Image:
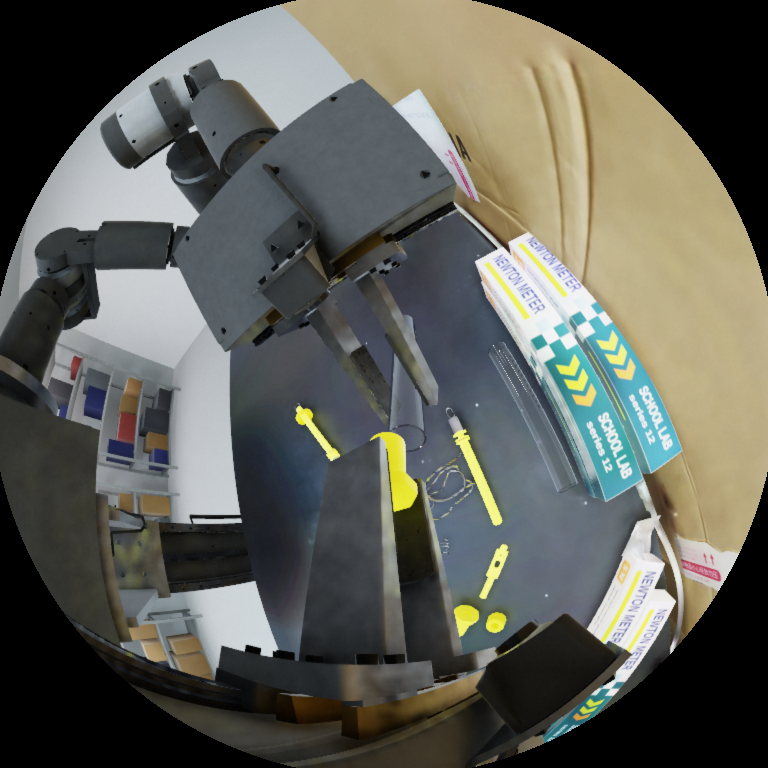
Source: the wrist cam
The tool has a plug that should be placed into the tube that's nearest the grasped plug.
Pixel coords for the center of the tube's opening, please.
[406, 439]
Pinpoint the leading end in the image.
[387, 444]
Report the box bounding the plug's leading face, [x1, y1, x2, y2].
[369, 431, 405, 455]
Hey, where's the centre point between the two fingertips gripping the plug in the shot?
[378, 475]
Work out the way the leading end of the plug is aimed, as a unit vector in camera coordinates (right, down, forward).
[0.04, -0.56, 0.82]
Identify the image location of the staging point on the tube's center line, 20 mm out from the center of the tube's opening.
[406, 473]
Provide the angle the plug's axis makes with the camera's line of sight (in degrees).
47°
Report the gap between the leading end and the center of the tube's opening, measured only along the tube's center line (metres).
0.006 m
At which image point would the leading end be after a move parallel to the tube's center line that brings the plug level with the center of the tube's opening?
[387, 435]
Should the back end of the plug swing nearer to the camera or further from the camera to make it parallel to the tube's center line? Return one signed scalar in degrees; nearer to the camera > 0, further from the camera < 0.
0
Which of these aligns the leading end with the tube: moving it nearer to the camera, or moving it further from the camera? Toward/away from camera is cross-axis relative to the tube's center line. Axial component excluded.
Further
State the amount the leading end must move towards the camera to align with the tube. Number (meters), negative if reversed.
-0.003
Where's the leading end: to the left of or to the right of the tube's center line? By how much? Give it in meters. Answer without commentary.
Left, 0.009 m
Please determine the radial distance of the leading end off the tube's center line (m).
0.009 m
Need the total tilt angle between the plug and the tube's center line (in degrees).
1°
